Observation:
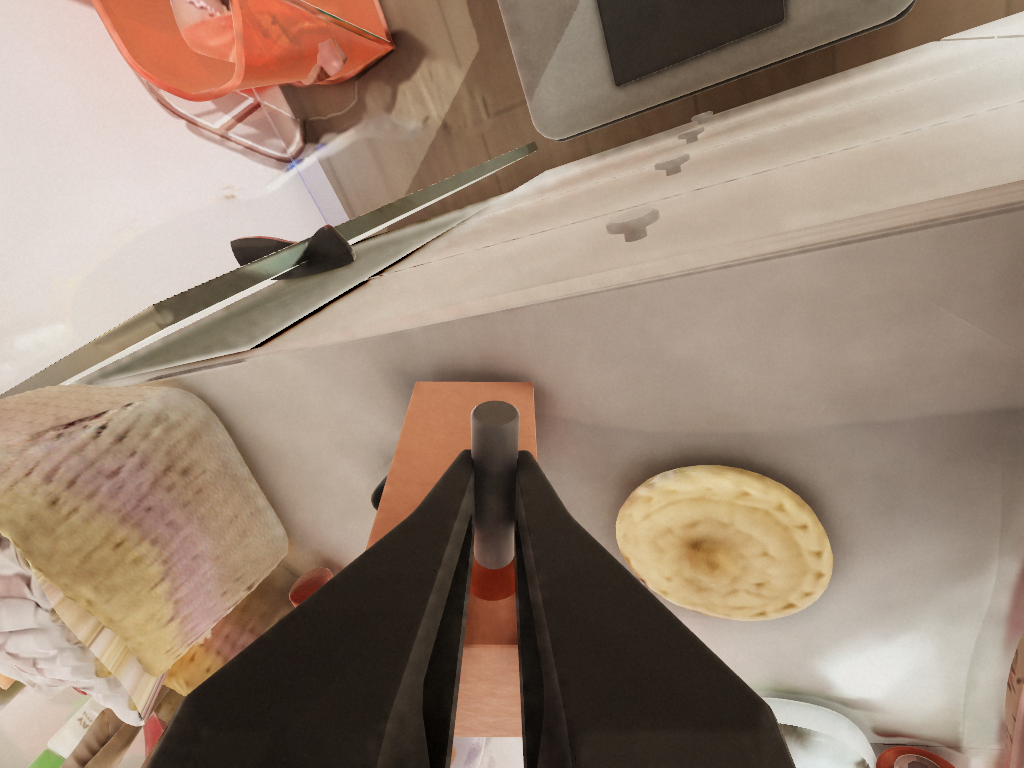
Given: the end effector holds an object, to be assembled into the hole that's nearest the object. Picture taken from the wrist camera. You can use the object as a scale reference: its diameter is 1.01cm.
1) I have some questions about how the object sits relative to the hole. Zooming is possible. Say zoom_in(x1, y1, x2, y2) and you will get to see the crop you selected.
zoom_in(410, 460, 600, 650)
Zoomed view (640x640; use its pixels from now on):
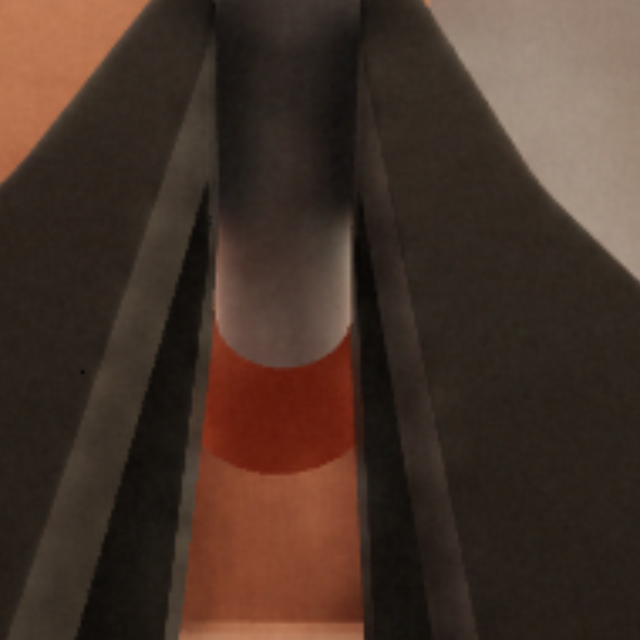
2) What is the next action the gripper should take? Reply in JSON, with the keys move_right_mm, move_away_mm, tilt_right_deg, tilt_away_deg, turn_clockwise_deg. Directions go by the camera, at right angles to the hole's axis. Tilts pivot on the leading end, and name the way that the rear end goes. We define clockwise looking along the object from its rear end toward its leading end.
{"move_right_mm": -0.3, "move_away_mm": -2.4, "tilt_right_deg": -1, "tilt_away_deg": -2, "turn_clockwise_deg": 0}
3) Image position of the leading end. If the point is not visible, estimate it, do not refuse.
(283, 324)
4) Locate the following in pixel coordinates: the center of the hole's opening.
(280, 381)
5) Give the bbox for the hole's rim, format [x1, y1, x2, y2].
[178, 297, 382, 474]
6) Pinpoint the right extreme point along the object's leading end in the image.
(351, 322)
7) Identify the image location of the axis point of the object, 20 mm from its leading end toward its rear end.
(285, 130)
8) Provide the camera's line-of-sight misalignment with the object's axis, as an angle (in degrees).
39.1
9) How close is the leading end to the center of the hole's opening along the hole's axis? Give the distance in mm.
4 mm
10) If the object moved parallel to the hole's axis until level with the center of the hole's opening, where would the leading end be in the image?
(284, 353)
